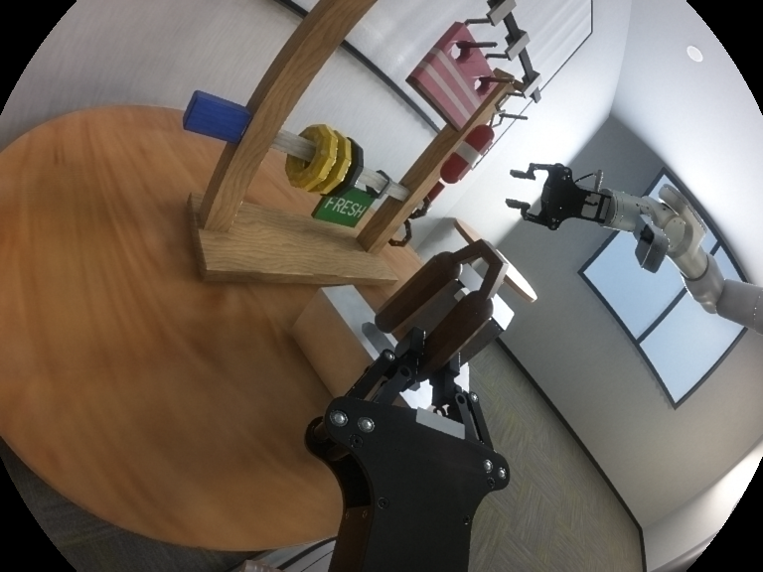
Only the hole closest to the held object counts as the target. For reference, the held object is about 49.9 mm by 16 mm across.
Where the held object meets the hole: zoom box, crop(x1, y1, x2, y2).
crop(270, 110, 530, 370)
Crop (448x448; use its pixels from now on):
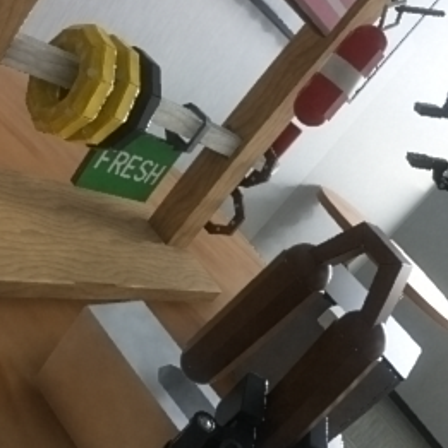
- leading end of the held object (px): (215, 415)
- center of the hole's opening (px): (209, 422)
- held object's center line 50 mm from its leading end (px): (314, 319)
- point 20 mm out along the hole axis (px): (246, 387)
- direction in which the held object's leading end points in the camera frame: [-0.55, 0.67, 0.50]
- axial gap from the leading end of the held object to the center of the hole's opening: 3.7 mm
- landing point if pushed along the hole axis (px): (208, 421)
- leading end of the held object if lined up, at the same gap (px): (215, 416)
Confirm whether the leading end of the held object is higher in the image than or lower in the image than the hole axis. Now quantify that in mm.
higher, 0.5 mm
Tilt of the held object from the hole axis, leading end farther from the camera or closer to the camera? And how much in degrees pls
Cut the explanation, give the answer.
farther, 5.0°
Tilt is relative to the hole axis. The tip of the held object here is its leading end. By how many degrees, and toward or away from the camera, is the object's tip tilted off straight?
5.0 degrees, away from the camera.
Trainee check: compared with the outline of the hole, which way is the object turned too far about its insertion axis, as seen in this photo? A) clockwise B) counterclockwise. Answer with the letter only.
A
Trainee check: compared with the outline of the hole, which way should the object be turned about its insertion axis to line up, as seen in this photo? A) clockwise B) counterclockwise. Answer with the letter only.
B
